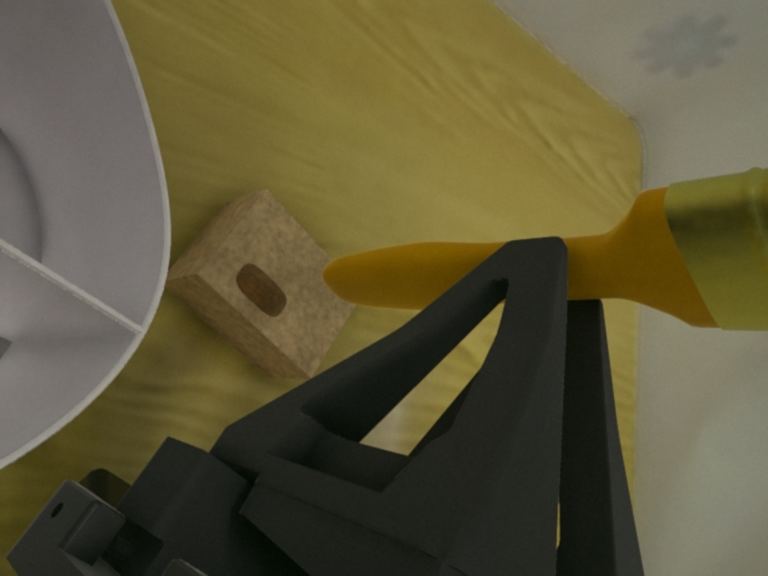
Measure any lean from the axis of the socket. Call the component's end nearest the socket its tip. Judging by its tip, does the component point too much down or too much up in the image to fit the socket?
up

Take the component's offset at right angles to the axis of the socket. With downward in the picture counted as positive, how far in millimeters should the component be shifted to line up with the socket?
-0.9 mm

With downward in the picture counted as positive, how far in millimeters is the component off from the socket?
+0.9 mm

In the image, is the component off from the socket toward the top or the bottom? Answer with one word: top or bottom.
bottom

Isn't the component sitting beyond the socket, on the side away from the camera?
Yes
